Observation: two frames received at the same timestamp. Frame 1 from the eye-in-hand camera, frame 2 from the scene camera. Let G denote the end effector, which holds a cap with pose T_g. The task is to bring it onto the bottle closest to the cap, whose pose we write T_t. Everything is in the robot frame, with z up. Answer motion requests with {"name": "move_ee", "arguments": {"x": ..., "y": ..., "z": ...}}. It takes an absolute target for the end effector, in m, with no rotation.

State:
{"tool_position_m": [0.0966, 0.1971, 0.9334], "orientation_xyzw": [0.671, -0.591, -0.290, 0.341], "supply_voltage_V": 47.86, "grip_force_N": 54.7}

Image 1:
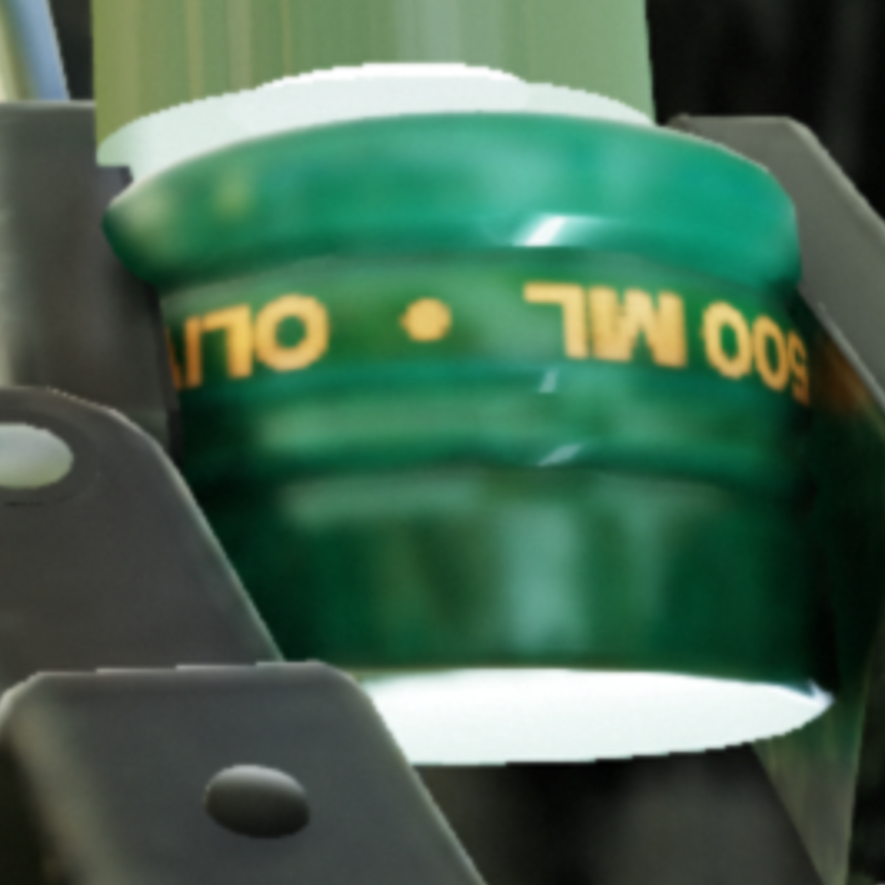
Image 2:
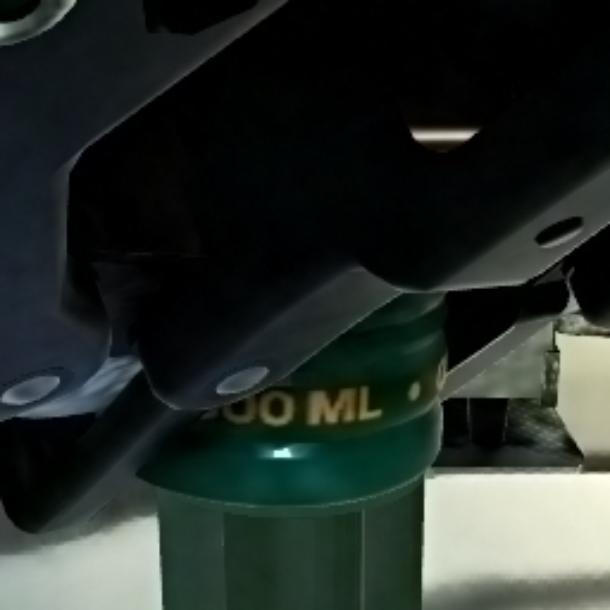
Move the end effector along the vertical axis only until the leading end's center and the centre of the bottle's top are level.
{"name": "move_ee", "arguments": {"x": 0.0966, "y": 0.1971, "z": 0.9306}}
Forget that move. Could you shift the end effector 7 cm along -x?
{"name": "move_ee", "arguments": {"x": 0.0266, "y": 0.1971, "z": 0.9334}}
